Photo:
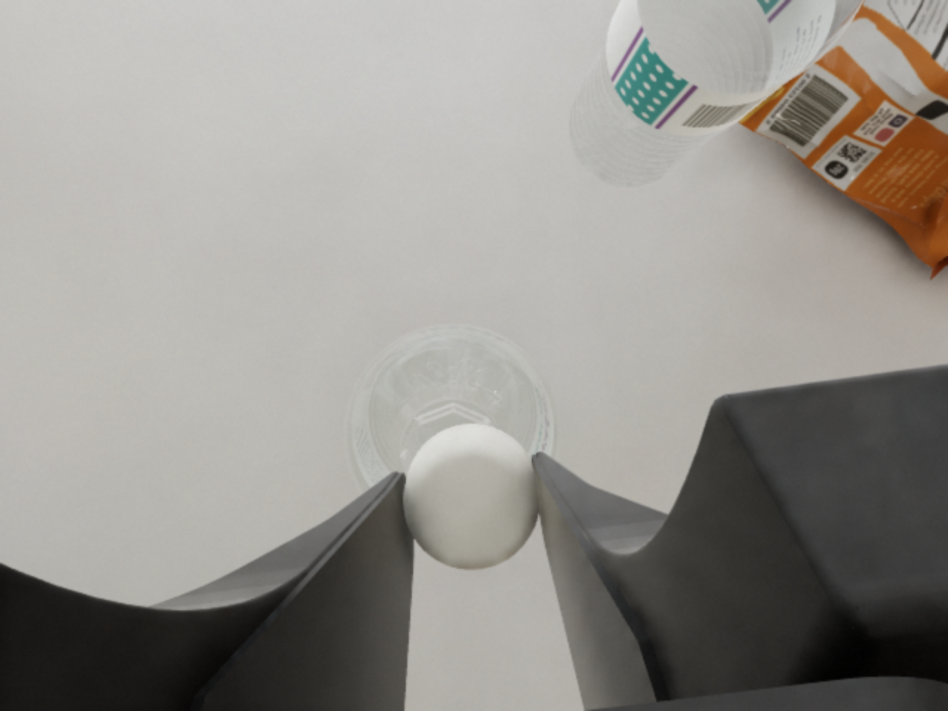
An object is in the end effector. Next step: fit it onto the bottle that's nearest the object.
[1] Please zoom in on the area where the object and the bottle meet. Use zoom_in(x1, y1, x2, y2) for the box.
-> zoom_in(360, 330, 630, 600)
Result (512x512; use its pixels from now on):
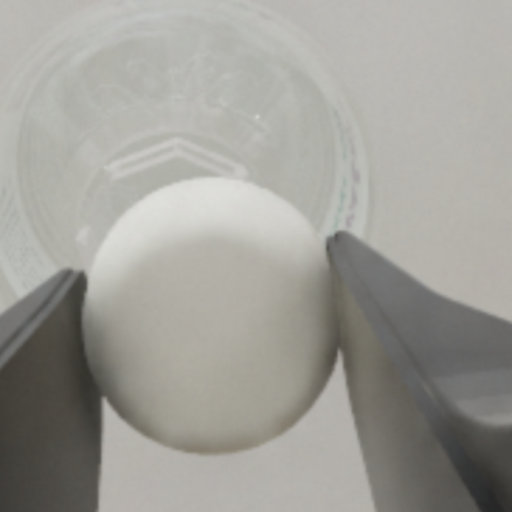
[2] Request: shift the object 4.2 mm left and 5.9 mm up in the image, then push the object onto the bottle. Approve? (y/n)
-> No. Swing the object's rear end 2 deg right and 5 deg up in the image, pivoting on its leading end. Then make that move, and push it straight on.
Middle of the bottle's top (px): (176,243)
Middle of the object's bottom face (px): (212,299)
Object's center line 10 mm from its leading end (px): (211,328)
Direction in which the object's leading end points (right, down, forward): [0.02, -0.10, 0.99]
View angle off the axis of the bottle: 10 deg
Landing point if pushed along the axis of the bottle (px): (212,293)
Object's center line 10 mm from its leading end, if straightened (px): (215,320)
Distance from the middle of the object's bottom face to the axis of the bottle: 7.3 mm
